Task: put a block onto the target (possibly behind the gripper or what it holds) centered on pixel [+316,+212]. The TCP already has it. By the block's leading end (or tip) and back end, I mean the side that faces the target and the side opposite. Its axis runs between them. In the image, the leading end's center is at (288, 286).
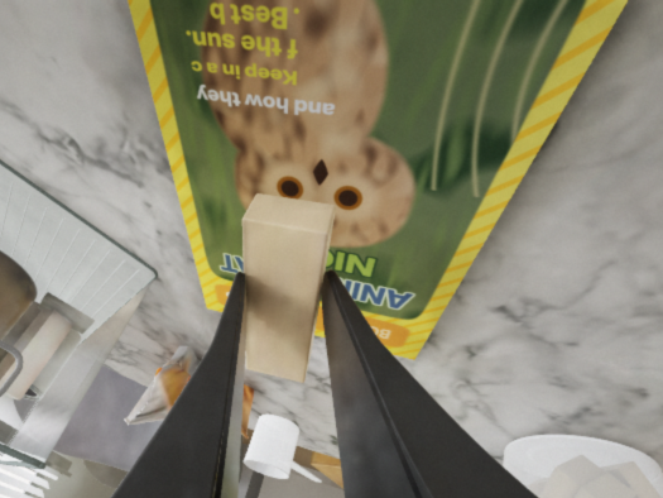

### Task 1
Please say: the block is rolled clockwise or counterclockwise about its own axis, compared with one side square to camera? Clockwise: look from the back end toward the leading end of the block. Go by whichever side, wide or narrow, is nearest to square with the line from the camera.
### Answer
counterclockwise

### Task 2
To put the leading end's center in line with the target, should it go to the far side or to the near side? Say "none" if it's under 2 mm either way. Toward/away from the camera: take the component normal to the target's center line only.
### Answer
near side

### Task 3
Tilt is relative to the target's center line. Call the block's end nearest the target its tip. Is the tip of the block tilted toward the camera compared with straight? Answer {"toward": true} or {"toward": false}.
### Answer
{"toward": false}

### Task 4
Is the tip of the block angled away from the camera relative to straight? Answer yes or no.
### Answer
yes

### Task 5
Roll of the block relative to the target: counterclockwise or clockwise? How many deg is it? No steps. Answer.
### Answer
0.3° clockwise

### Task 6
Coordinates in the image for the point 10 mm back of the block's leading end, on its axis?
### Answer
(282, 305)

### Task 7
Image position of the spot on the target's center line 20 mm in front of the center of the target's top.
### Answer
(304, 245)

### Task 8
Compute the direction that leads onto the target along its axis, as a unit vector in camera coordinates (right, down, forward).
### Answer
[0.31, -0.77, 0.55]

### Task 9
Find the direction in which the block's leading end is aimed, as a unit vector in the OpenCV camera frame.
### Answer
[0.27, -0.68, 0.68]

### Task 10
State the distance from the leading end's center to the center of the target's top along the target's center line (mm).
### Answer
37

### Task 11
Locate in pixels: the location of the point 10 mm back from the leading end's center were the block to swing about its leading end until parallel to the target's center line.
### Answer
(280, 307)

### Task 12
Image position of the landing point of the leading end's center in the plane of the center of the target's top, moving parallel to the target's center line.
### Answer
(311, 221)

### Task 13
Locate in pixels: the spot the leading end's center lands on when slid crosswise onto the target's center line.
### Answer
(293, 278)
